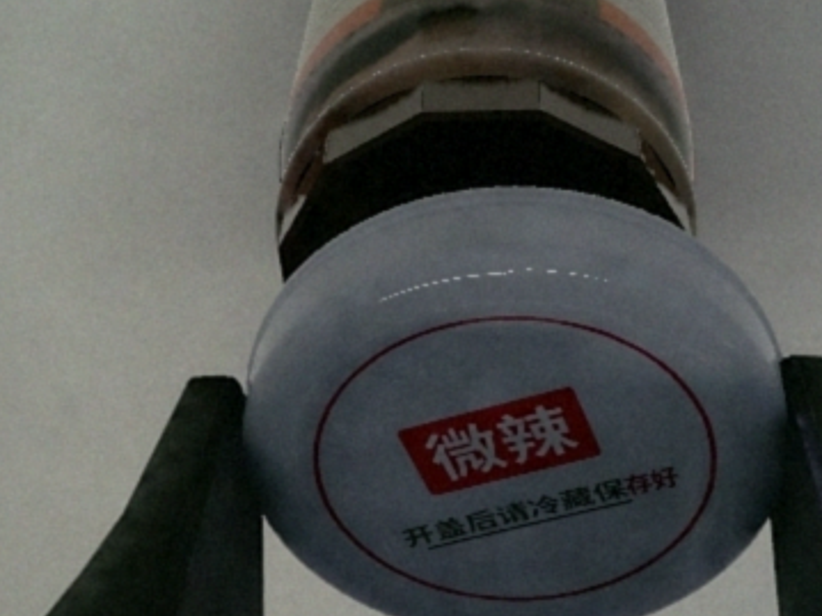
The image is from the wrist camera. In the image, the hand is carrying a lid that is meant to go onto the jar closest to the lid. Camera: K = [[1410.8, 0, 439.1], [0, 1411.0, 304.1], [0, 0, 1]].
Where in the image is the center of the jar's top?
[485, 288]

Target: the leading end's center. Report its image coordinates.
[513, 404]

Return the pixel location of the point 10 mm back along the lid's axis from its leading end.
[513, 465]

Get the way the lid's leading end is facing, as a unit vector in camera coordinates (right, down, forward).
[0.04, -0.63, 0.78]

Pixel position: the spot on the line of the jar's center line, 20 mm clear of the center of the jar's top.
[484, 386]

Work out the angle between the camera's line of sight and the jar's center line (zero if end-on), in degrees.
37 deg

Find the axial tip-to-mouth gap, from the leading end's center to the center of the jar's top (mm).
26.2 mm

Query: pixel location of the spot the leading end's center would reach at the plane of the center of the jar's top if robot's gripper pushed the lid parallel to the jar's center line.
[511, 273]

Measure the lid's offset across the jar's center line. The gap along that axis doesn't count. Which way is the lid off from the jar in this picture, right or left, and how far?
Right, 3.4 mm

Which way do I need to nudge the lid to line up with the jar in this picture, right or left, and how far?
Left, 3.4 mm

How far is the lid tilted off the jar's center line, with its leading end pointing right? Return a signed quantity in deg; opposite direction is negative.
1

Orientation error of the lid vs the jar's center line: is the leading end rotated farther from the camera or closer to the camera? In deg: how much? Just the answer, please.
closer, 1 deg

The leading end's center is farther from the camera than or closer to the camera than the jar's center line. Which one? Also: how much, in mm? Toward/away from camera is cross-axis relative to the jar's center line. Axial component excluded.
closer, 2.5 mm

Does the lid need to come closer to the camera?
No.
